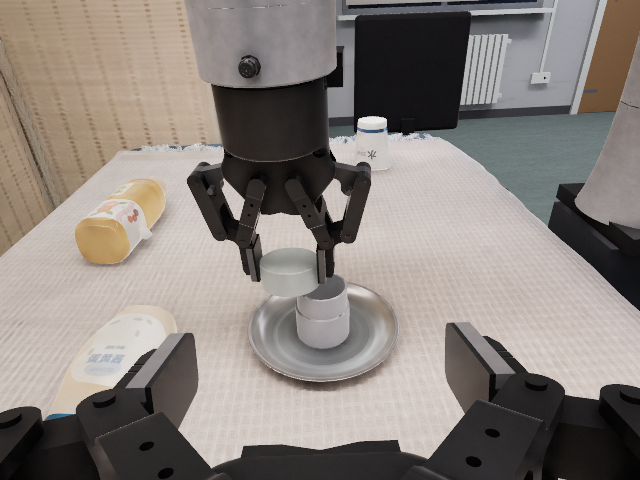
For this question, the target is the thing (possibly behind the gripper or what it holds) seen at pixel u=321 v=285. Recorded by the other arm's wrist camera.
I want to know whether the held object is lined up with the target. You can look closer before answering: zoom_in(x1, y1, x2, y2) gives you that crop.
zoom_in(180, 180, 390, 390)
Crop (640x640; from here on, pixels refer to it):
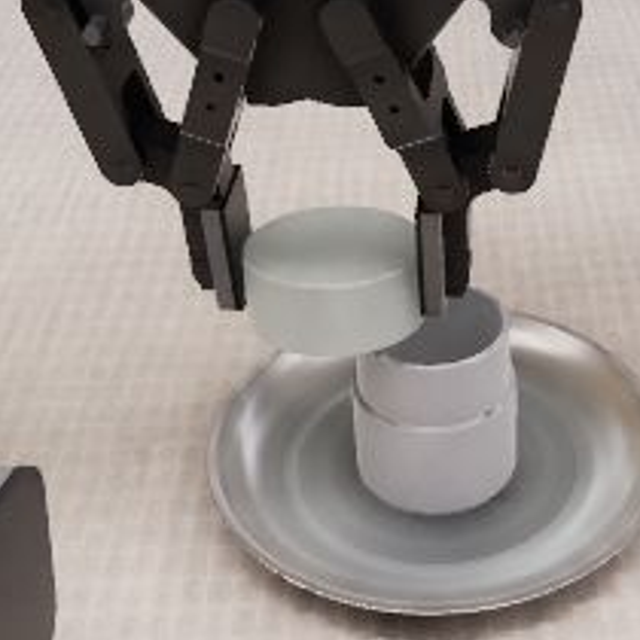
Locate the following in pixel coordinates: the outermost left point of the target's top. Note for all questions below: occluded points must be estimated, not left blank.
(353, 325)
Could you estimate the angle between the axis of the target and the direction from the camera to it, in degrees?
54
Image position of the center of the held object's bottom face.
(337, 311)
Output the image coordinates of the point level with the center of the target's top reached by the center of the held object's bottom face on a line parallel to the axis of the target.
(338, 322)
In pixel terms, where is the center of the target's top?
(431, 321)
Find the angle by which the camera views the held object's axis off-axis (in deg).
61
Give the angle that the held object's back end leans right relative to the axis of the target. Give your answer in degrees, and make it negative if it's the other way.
+1
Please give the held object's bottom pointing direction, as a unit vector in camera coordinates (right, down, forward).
[0.02, 0.92, 0.40]
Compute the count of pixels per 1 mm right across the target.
3.5
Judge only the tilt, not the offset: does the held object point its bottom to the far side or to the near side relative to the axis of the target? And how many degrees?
6 degrees to the near side
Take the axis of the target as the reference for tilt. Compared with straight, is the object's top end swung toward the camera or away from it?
The top end is swung away from the camera.
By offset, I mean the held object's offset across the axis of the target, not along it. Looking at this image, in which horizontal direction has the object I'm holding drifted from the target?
To the left.
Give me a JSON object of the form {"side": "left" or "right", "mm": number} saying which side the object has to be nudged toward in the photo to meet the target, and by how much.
{"side": "right", "mm": 26.9}
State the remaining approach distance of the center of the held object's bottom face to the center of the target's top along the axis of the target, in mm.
4.0 mm
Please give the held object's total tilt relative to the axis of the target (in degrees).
6
